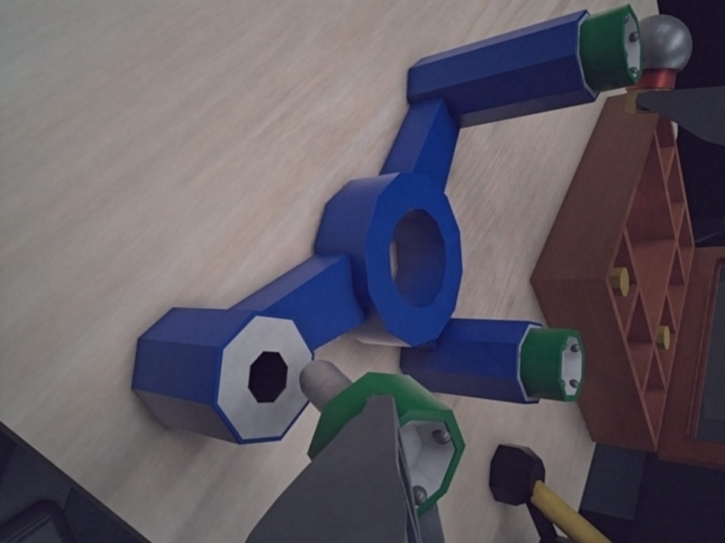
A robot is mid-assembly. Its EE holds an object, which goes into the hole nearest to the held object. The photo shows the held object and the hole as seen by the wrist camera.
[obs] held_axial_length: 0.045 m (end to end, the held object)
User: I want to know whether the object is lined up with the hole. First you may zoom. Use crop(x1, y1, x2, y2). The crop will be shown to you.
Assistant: crop(180, 260, 410, 490)
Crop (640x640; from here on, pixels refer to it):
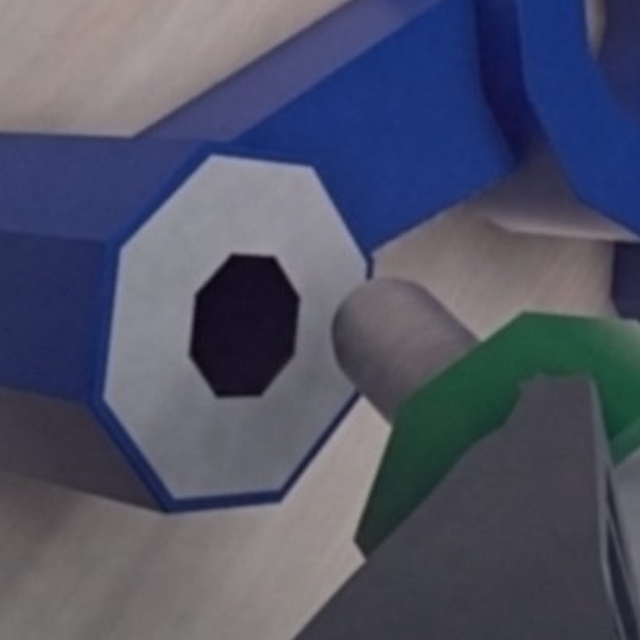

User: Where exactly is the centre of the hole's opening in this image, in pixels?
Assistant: (245, 325)

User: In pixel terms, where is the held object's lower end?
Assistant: (373, 319)

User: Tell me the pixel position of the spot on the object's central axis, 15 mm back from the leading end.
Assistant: (447, 395)

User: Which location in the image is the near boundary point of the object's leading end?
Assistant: (331, 308)

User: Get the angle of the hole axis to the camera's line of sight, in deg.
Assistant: 42

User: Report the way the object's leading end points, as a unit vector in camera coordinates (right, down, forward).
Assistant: [-0.52, -0.33, 0.79]

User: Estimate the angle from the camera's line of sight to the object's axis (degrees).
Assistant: 40

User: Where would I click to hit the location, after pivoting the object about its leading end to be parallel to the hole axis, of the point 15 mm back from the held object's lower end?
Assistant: (489, 334)

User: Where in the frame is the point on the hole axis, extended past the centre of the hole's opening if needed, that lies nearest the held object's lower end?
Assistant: (321, 336)

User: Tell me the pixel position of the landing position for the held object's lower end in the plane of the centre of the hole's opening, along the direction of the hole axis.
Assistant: (298, 309)

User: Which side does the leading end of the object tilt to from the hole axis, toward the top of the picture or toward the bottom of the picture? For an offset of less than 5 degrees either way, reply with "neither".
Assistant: up

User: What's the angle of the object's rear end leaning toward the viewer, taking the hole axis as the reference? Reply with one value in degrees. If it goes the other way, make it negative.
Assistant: +12

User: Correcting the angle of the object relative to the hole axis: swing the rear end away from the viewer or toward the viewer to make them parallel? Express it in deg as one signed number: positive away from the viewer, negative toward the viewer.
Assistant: +12

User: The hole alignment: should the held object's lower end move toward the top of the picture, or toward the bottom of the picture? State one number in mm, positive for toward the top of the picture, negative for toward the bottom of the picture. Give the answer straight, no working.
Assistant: -2.4

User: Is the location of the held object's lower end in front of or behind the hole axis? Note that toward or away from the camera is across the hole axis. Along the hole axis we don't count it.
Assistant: behind
